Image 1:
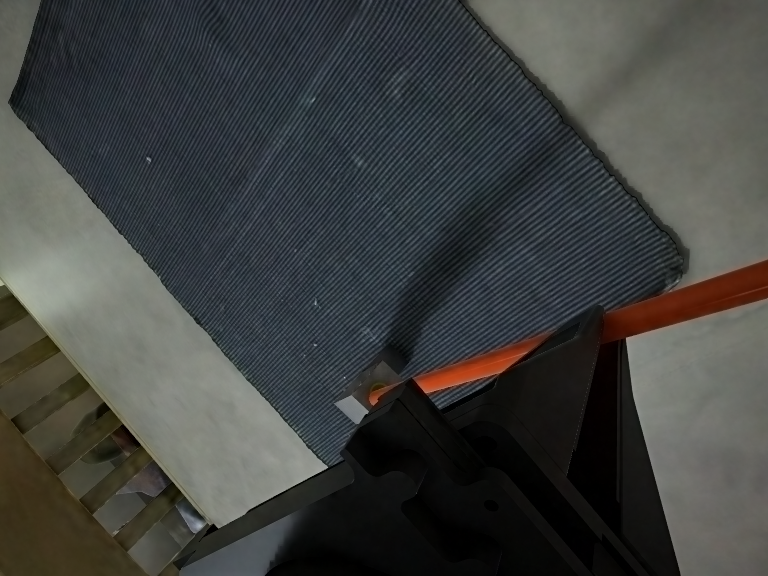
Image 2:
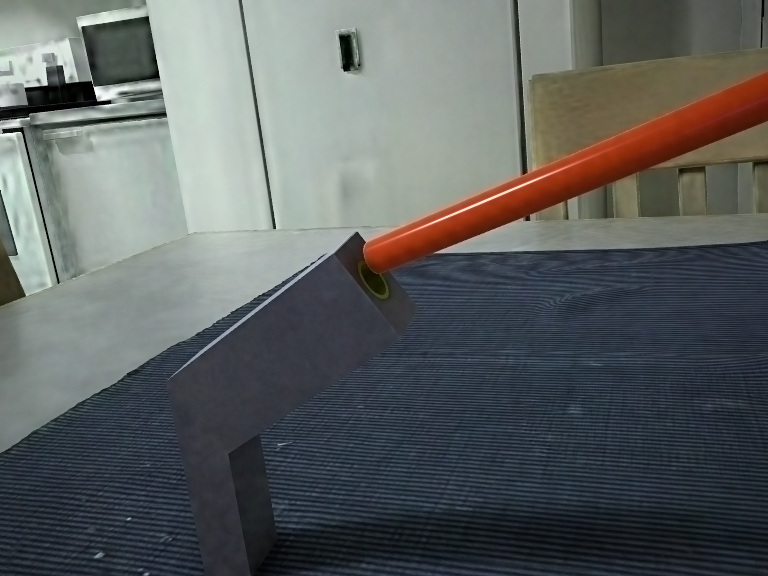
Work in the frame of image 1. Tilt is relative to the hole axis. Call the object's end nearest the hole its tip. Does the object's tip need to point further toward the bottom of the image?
No
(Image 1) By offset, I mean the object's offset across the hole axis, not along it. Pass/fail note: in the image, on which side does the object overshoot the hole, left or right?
Left
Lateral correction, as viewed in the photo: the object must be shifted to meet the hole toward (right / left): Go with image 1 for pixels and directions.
Right
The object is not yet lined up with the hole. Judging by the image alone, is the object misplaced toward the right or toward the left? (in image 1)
Toward the left
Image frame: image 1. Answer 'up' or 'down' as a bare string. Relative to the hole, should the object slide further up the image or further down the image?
up
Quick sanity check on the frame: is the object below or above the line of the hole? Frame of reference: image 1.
Below
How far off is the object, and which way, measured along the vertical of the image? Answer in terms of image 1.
3.3 mm toward the bottom
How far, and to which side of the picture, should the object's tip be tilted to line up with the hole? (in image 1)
13.5° to the right
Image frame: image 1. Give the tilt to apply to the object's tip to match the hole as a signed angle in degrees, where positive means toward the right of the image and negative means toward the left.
+13.5°
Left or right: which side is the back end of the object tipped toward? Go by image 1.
Right
